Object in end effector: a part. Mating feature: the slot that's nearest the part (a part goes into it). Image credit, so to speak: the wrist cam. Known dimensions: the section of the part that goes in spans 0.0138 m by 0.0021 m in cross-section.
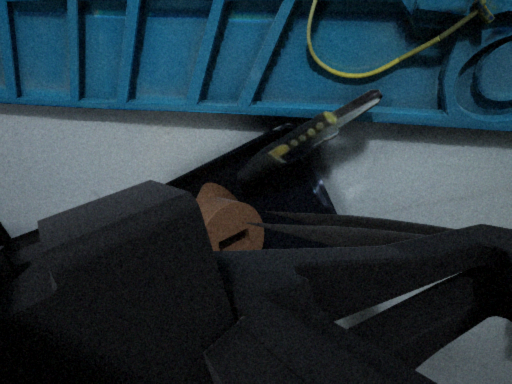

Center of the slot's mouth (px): (234, 241)
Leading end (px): (255, 216)
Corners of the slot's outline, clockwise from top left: (217, 242), (248, 227), (250, 240), (221, 256)
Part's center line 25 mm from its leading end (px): (302, 224)
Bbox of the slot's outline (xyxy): [217, 227, 250, 256]
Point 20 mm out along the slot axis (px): (260, 252)
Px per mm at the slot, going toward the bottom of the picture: 2.0
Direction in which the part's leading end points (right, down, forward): [-0.74, -0.06, 0.67]
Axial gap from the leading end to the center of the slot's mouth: 16.3 mm
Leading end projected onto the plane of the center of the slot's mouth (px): (234, 211)
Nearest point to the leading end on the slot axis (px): (255, 249)

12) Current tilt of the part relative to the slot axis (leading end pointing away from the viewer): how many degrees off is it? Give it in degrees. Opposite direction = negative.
-6

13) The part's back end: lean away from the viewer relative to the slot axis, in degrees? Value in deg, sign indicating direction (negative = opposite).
6

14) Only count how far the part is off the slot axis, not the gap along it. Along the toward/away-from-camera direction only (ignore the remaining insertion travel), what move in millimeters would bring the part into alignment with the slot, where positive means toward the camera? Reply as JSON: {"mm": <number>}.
{"mm": -6.4}

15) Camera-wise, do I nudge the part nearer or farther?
farther

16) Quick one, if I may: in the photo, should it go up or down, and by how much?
Down, 14.3 mm

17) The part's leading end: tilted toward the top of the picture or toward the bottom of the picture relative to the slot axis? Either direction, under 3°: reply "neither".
Down

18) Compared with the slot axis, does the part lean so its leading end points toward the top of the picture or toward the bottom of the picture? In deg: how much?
5° down
